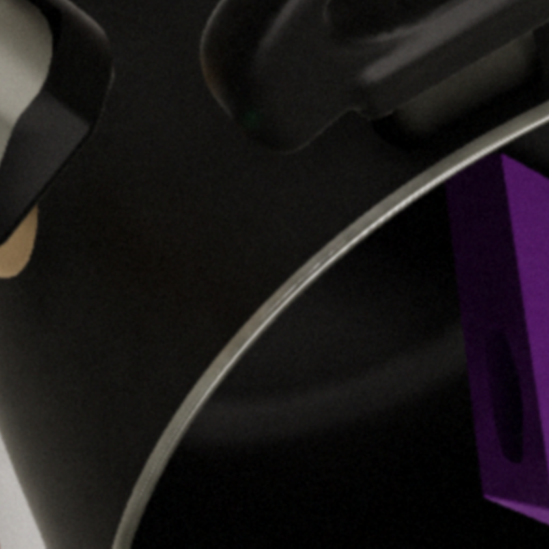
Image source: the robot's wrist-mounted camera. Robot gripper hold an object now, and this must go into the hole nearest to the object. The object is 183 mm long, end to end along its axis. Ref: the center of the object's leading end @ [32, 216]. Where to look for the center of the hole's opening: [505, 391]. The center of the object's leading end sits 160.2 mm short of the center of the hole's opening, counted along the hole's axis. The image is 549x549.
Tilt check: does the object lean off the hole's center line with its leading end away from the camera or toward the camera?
away

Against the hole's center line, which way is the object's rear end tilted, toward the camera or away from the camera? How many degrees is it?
toward, 13°

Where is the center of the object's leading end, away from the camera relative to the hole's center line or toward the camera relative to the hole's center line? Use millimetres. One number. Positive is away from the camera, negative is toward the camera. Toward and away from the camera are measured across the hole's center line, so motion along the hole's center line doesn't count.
2

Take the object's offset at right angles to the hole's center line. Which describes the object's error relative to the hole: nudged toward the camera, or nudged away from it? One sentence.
It's nudged away from the camera.

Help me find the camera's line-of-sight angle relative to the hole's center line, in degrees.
30°

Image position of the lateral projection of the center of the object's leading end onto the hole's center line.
[49, 178]

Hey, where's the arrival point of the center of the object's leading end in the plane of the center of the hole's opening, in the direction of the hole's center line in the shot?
[492, 425]
